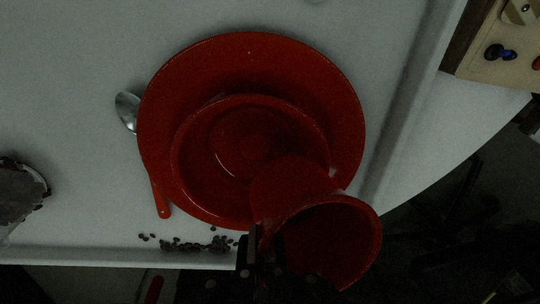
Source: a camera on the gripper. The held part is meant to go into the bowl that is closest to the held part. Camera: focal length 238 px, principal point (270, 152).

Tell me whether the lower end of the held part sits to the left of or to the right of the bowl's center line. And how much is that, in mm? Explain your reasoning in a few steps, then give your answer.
Leading end at (288, 191), bowl at (251, 171)
Gap along the axis ≈ 21.6 mm
Pushed straight in, it lands at (286, 177)
Its miss has a component of 35.0 px to the right
Scale that way ≈ 0.95 px/mm
Offset = 35.0 / 0.95 = 36.8 mm
Final answer: 36.8 mm right

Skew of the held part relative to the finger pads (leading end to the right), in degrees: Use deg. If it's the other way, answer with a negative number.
-10

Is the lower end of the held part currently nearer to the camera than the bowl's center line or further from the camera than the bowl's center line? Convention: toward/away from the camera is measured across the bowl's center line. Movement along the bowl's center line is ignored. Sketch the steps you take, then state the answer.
Leading end at (288, 191), bowl at (251, 171)
Gap along the axis ≈ 21.6 mm
Pushed straight in, it lands at (286, 177)
Its miss has a component of 7.7 px further from the camera
Scale that way ≈ 0.77 px/mm
Offset = 7.7 / 0.77 = 10.0 mm
Final answer: further

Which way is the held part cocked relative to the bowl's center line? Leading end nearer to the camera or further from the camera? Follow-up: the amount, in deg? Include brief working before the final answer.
Leading end at (288, 191)
50 mm back along its center line: (306, 224)
If it were straight, that would be at (294, 232)
The difference has a component of 6.3 px nearer to the camera
At about 0.86 px/mm, that's 6.3 / 0.86 = 7.3 mm
Its back end leans asin(7.3 / 50) = 8° that way, so its leading end points further from the camera
Final answer: 8 degrees further

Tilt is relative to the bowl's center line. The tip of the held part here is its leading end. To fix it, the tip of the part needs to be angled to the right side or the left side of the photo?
It needs to be angled to the right side.
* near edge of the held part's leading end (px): (287, 155)
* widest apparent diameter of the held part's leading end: 79 px
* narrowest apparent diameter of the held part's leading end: 65 px
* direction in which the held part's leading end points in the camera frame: [-0.21, -0.37, 0.90]
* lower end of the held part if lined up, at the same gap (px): (250, 184)
